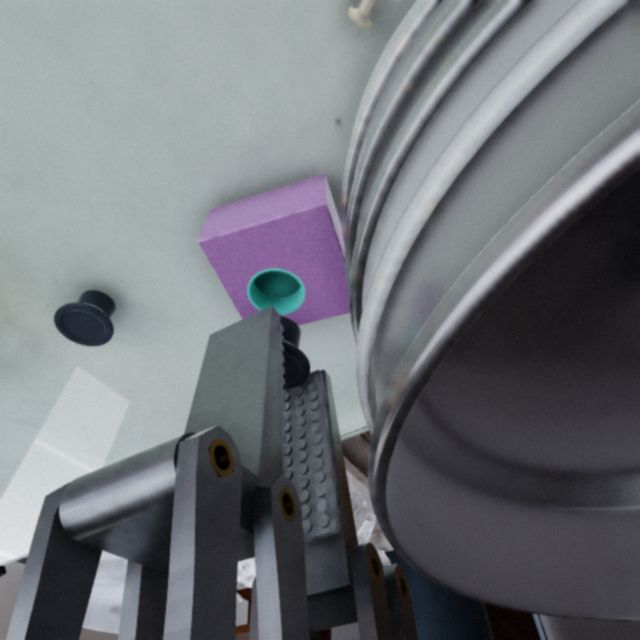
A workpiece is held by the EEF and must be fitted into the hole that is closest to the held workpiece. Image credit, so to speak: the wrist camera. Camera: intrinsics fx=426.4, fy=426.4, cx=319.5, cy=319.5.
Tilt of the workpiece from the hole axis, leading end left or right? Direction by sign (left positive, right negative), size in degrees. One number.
-2
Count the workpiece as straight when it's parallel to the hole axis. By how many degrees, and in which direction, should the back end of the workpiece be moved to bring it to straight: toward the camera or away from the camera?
6°, toward the camera
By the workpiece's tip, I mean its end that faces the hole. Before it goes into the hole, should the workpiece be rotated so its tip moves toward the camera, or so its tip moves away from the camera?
It should be rotated so its tip moves away from the camera.
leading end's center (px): [278, 331]
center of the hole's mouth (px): [276, 292]
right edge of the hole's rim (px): [302, 295]
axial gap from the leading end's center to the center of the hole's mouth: 22 mm
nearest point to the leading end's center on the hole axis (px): [271, 330]
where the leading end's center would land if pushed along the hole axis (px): [281, 293]
